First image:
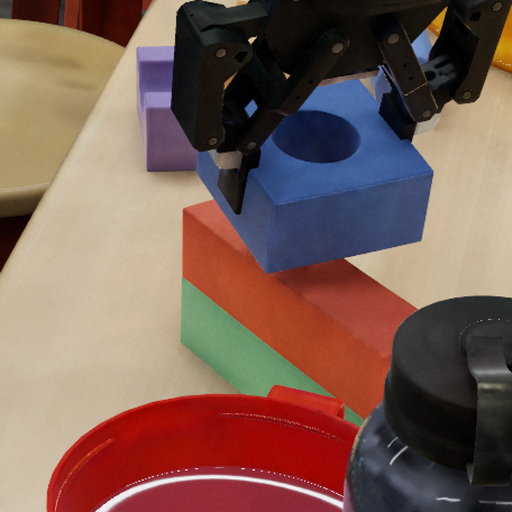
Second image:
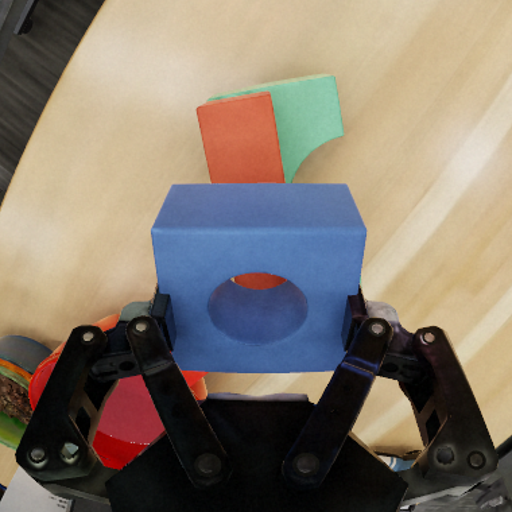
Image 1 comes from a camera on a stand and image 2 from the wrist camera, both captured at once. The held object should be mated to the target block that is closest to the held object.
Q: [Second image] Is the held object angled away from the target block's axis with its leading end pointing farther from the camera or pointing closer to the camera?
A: Closer
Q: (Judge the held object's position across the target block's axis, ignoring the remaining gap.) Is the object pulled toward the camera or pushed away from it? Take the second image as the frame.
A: pulled
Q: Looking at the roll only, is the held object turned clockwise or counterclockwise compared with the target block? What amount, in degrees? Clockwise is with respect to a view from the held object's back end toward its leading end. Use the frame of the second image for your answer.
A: Clockwise, 11°
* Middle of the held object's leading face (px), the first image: (307, 207)
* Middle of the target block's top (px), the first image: (310, 267)
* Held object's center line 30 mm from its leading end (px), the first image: (315, 151)
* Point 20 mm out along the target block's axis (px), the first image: (313, 227)
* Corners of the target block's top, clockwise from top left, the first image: (180, 207), (247, 186), (452, 331), (382, 358)
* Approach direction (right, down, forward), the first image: [-0.04, 0.84, 0.55]
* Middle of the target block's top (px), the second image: (260, 242)
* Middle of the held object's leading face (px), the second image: (259, 257)
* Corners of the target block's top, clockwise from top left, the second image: (193, 109), (270, 94), (313, 346), (252, 355)
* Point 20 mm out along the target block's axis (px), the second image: (260, 260)
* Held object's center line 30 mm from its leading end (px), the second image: (259, 299)
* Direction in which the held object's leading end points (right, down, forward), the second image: [0.03, -0.43, 0.90]
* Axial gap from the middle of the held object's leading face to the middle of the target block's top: 27.7 mm
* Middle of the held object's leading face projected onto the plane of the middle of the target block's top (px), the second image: (259, 233)
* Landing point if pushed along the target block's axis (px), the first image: (304, 261)
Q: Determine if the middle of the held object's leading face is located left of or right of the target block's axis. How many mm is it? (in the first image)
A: Left, 2.9 mm
